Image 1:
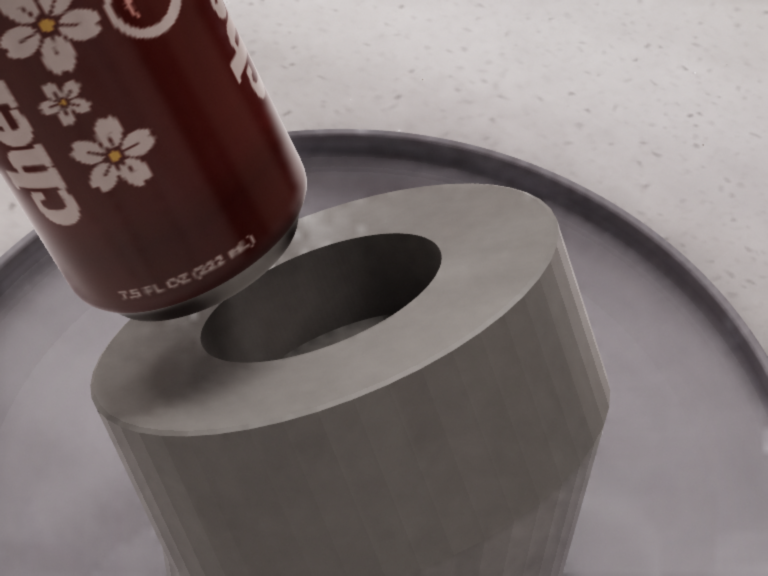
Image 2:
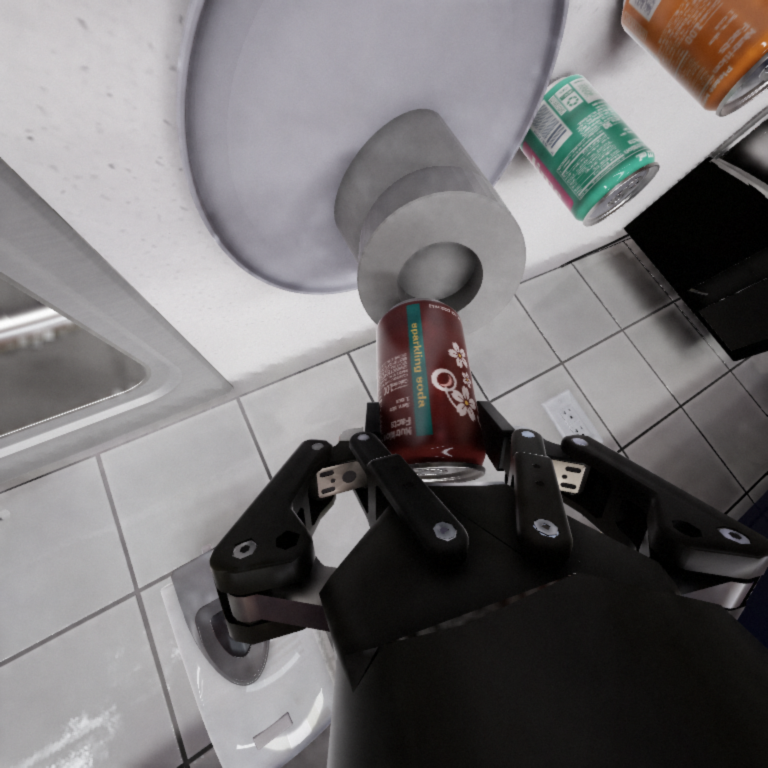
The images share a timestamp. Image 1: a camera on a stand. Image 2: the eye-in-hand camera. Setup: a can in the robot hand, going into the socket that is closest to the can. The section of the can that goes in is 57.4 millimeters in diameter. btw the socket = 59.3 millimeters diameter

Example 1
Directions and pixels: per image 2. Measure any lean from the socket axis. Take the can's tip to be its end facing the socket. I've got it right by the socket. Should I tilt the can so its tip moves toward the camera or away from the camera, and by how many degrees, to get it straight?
Tip away from the camera, 10.2°
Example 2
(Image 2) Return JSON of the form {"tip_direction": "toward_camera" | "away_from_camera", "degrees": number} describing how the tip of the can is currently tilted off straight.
{"tip_direction": "toward_camera", "degrees": 10.2}
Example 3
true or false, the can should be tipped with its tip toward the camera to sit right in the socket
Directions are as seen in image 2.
false
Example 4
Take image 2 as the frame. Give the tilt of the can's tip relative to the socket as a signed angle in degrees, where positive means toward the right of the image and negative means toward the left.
+2.9°
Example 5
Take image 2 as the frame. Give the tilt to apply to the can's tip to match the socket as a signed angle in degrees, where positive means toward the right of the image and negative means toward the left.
-2.9°
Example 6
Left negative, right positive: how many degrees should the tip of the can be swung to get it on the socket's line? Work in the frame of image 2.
-2.9°
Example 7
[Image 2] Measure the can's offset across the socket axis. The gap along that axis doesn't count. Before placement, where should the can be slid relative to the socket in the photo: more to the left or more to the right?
It should be slid more to the right.
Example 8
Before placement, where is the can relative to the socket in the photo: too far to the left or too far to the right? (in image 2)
It's too far to the left.
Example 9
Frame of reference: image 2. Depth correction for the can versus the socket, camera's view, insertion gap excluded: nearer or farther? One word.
nearer
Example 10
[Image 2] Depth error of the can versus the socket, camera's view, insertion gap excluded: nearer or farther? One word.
farther
